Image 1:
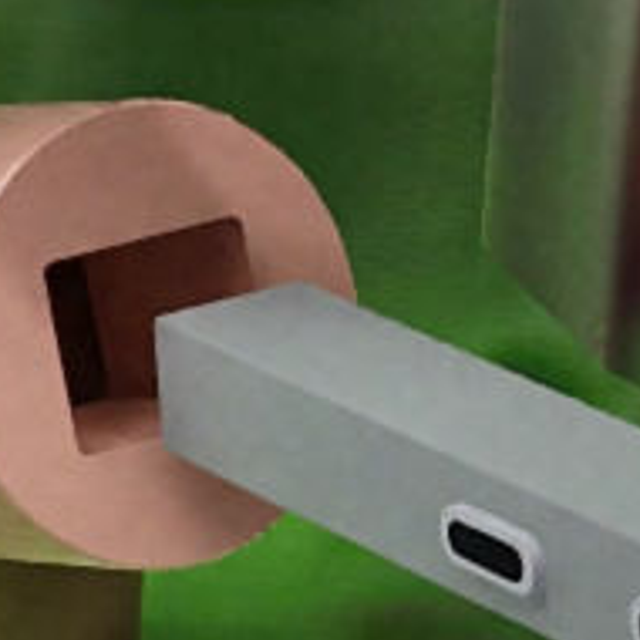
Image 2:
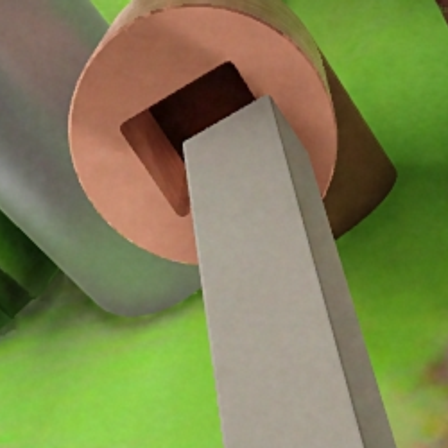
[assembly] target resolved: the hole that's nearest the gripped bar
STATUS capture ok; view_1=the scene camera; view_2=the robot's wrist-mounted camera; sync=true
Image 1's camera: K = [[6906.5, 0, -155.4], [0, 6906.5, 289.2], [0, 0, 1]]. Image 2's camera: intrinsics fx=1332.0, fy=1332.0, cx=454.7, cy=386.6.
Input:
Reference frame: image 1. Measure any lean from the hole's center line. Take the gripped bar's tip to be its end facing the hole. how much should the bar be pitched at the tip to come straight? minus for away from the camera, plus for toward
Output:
-2°

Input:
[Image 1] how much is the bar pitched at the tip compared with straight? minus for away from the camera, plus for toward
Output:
+2°

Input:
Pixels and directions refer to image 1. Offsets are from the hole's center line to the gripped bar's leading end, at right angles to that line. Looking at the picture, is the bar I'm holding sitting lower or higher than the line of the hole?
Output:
lower

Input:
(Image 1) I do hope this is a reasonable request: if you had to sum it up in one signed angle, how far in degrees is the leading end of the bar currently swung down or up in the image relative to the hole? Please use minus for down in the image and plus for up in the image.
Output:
+13°

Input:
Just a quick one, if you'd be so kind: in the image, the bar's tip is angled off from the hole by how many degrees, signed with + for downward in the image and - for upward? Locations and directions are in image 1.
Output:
-13°

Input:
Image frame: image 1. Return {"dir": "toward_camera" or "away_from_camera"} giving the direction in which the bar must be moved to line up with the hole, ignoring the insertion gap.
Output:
{"dir": "toward_camera"}

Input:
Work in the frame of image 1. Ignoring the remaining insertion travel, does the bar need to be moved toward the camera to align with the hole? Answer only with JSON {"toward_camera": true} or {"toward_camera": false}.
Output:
{"toward_camera": true}
